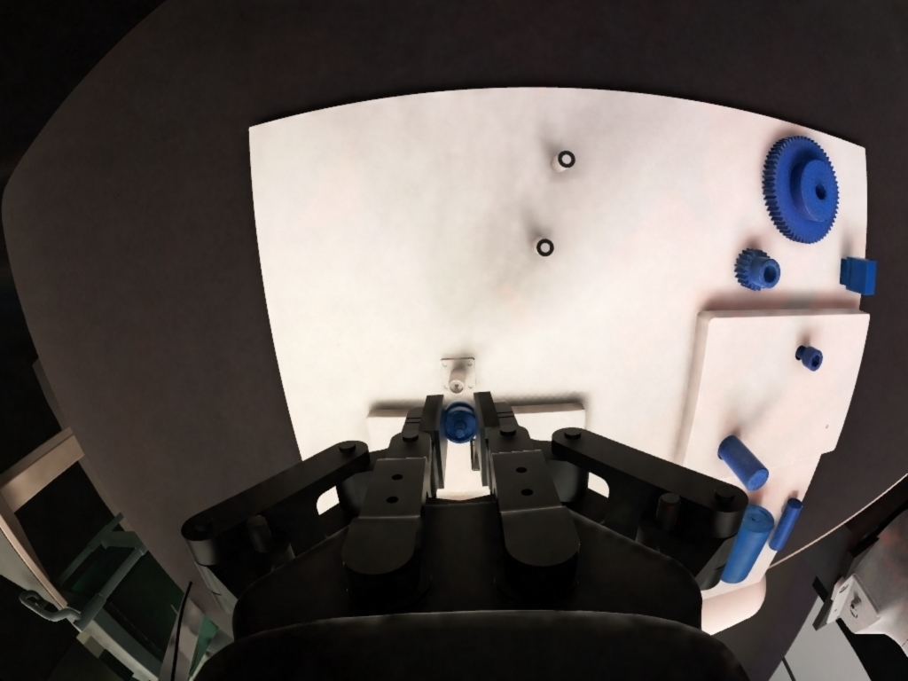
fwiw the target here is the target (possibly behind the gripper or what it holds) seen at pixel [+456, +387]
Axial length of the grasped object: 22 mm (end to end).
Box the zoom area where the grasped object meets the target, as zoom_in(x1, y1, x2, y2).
zoom_in(390, 340, 530, 480)
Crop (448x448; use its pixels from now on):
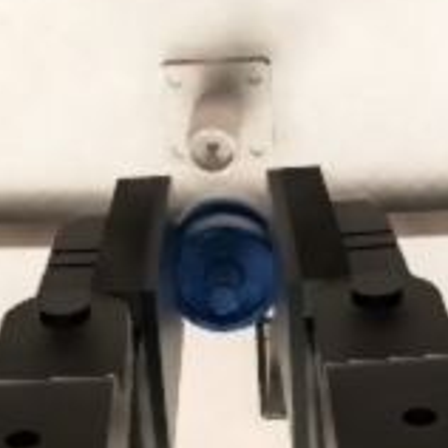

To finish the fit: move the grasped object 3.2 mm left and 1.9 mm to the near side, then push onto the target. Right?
Not yet. Swing the grasped object's rear end 14 deg to the far side, pivoting on its leading end. Then make that move, and guide it straight on.

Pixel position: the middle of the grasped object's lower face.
[224, 246]

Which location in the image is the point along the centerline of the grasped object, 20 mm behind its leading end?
[224, 292]

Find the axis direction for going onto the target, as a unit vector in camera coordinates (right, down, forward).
[0.06, -0.31, 0.95]

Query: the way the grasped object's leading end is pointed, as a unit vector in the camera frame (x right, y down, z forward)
[0.01, -0.08, 1.00]

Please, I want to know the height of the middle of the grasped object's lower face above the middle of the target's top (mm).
24.5 mm

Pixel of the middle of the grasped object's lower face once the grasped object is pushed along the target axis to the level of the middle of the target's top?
[232, 166]

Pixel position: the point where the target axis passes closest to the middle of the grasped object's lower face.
[201, 231]
